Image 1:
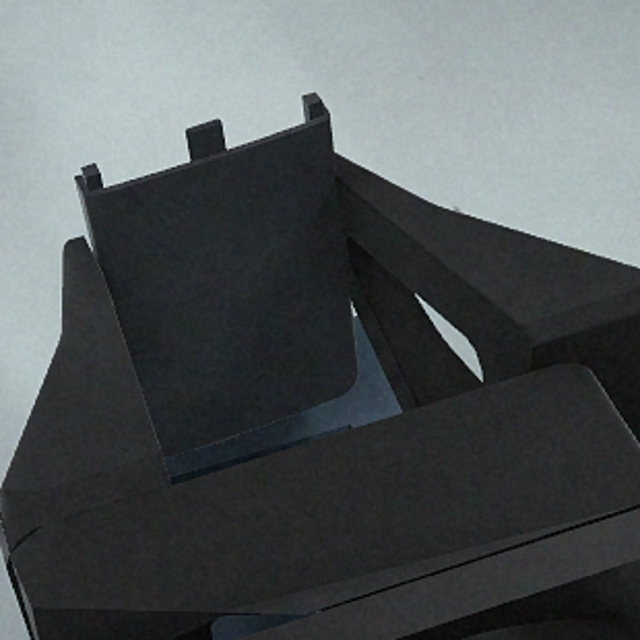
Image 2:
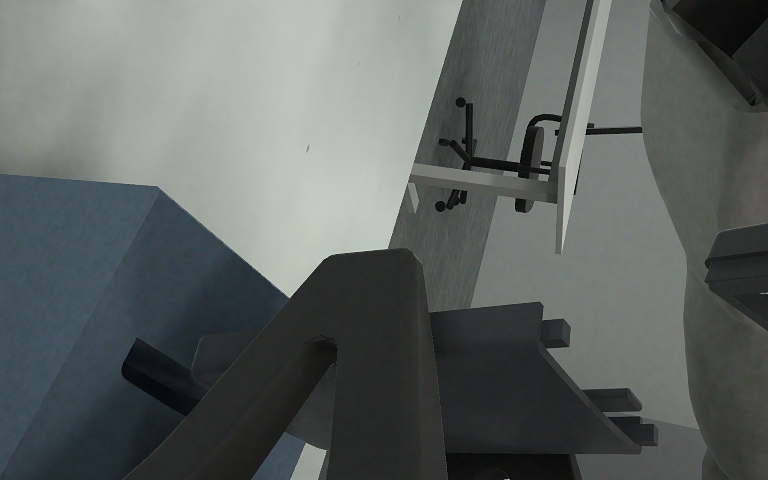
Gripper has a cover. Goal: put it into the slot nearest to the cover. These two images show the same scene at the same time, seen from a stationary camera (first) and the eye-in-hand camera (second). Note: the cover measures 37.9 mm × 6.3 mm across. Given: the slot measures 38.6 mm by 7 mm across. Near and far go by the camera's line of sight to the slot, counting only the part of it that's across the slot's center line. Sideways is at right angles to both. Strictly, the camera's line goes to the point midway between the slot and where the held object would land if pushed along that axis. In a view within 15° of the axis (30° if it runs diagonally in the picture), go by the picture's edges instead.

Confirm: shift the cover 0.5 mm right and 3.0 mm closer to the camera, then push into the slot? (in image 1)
Not yet. Tilt the cover's rear end 9.0° right and 9.6° closer to the camera, pivoting on its leading end. Then make that move, and push it straight in.

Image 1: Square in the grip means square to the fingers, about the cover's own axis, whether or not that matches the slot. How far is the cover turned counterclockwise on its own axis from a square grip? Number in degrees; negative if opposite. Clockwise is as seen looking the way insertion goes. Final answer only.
2.4
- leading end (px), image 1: (253, 419)
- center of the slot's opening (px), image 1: (253, 471)
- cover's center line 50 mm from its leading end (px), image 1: (211, 188)
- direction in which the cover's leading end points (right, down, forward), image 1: [0.14, 0.73, 0.67]
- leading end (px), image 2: (261, 402)
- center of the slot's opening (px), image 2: (203, 402)
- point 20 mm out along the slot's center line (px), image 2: (289, 428)
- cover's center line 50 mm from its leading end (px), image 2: (541, 392)
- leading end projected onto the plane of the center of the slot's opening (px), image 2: (213, 388)
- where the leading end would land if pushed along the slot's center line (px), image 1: (251, 456)
